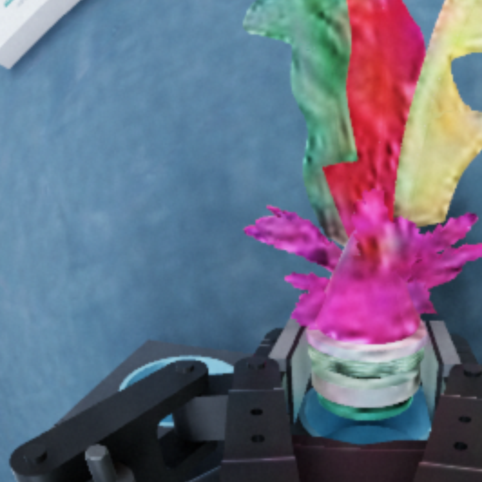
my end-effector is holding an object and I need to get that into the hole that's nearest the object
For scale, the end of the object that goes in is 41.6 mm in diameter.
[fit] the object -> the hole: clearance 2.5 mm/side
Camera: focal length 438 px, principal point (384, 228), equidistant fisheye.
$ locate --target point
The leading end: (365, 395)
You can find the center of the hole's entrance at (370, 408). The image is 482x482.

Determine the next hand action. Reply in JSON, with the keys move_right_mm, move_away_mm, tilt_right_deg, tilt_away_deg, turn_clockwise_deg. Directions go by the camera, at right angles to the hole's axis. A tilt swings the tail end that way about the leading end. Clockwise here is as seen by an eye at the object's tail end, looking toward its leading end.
{"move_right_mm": 2.1, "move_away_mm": -3.5, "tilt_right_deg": 0, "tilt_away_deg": -4, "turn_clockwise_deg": 0}
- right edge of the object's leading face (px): (412, 396)
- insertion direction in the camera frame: [-0.04, 0.98, 0.21]
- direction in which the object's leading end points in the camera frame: [-0.04, 0.99, 0.14]
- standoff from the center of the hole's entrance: 3 mm
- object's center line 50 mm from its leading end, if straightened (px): (369, 264)
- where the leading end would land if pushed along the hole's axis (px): (365, 403)
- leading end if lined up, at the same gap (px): (370, 401)
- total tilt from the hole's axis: 4.0 degrees
